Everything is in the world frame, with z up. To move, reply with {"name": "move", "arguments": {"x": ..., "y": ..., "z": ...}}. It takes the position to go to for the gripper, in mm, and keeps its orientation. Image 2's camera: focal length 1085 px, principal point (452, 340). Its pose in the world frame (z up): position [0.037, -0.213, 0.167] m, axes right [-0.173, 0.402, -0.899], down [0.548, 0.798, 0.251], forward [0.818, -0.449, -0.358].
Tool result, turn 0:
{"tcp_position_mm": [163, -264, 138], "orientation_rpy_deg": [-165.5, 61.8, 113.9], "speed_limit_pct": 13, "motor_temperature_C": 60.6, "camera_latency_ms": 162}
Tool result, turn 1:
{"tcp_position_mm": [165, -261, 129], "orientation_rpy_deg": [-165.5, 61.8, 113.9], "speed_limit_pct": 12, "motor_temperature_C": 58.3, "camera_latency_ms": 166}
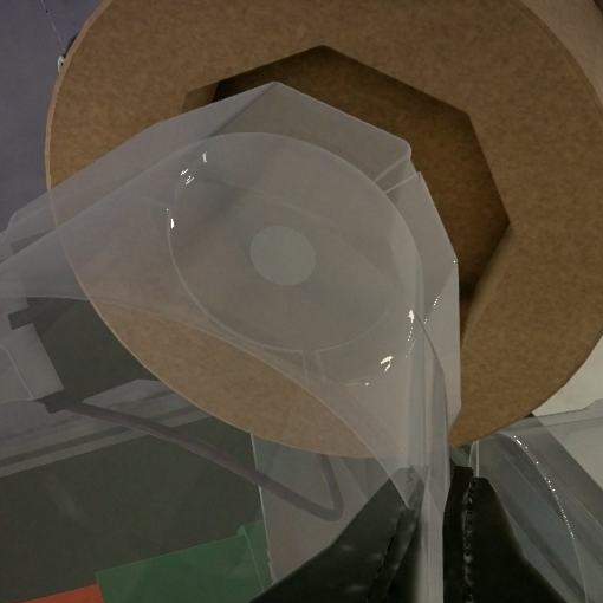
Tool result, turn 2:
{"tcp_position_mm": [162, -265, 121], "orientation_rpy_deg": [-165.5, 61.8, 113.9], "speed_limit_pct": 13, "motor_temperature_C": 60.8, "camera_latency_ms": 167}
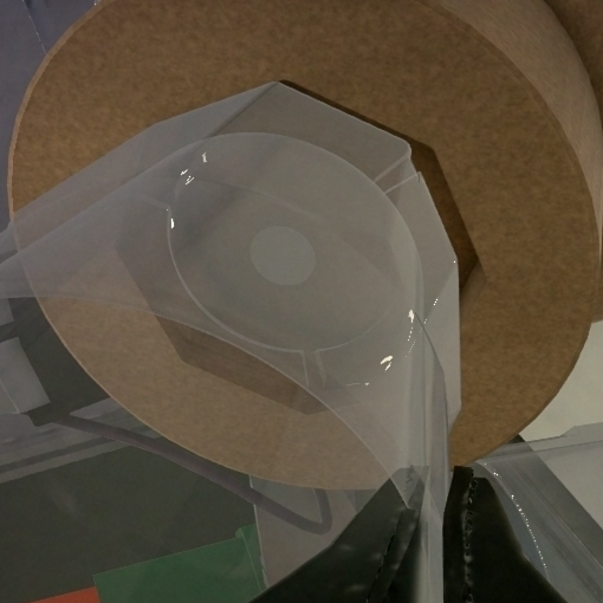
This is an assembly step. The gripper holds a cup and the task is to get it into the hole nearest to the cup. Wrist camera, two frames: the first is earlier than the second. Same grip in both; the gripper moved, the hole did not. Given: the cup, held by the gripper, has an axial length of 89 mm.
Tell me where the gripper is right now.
[162, -265, 121]
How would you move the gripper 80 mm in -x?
{"name": "move", "arguments": {"x": 82, "y": -265, "z": 121}}
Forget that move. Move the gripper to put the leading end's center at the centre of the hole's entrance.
{"name": "move", "arguments": {"x": 167, "y": -264, "z": 119}}
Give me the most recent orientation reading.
[-165.5, 61.8, 113.9]
